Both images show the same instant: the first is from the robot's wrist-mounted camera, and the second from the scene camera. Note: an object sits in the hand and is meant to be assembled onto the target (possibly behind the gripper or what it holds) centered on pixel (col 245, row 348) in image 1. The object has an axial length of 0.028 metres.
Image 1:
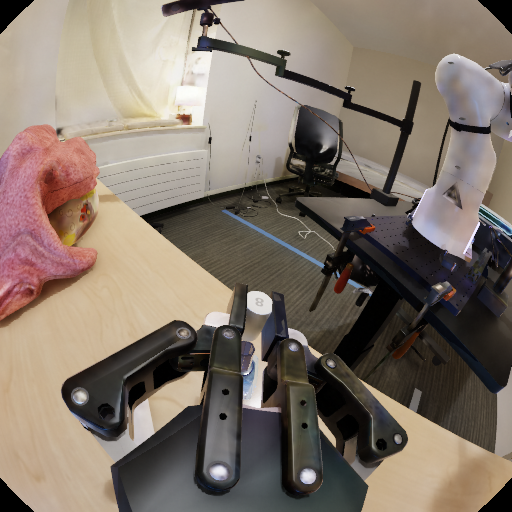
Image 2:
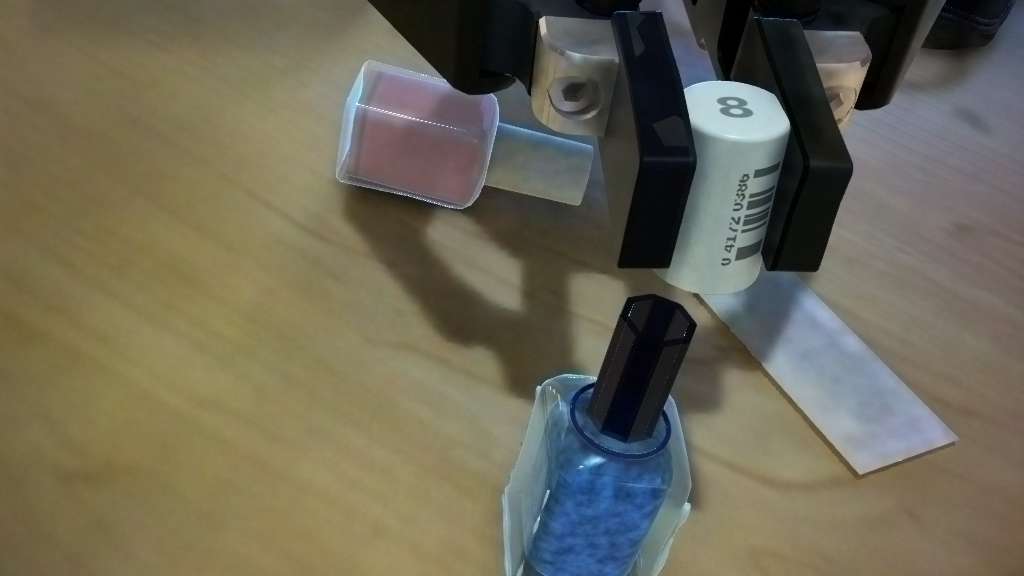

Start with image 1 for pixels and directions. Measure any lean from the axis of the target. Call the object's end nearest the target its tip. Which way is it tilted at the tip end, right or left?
left
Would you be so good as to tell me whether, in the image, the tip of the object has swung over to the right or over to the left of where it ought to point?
It has swung 8.5° over to the left.
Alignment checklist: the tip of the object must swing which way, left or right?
right
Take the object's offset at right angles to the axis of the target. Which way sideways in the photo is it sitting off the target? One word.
left
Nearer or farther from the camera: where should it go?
nearer
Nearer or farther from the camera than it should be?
farther
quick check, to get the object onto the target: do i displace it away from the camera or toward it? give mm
toward the camera, 4 mm
